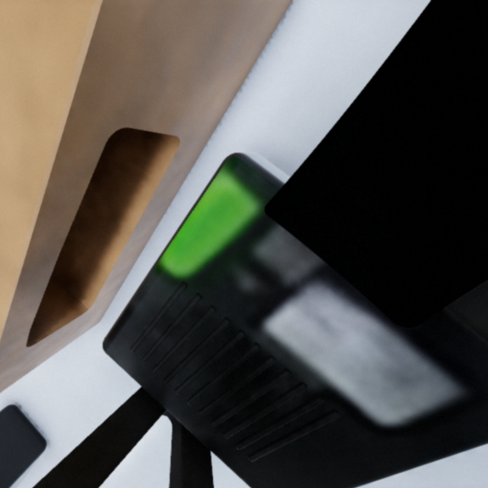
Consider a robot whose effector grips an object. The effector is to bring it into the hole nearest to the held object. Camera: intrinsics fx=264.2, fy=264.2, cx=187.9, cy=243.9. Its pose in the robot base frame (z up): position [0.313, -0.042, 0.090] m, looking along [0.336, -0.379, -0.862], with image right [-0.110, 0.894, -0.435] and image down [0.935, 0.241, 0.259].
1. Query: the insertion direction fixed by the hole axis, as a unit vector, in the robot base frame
[-0.46, -0.89, 0.00]
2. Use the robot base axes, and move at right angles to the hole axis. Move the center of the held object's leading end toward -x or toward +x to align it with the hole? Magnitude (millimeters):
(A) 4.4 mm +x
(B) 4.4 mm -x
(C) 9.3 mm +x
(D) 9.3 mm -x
C
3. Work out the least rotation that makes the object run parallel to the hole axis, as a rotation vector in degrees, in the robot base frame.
[4, -2, 0]
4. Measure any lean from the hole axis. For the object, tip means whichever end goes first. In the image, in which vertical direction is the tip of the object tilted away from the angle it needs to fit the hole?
Down
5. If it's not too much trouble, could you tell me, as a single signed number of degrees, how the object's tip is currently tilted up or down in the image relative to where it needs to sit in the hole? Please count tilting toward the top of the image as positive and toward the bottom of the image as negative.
-2°
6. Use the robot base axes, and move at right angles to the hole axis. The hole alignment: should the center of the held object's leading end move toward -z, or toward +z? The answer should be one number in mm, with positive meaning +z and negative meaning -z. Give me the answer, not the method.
6.8
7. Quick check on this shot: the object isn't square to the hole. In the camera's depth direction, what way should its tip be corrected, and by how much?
Away from the camera, 3°
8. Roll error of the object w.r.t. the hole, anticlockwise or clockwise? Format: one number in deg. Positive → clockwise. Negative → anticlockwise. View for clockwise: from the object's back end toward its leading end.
0
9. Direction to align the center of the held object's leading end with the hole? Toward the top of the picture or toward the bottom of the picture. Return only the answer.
down
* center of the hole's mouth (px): (95,254)
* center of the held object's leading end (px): (165,257)
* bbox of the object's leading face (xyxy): [96, 147, 249, 346]
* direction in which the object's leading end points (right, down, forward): [-0.77, -0.63, 0.12]
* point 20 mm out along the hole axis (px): (145,301)
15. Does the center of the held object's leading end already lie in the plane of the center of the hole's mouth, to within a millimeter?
no
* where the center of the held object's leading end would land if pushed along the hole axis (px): (125,222)
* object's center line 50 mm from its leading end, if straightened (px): (312,390)
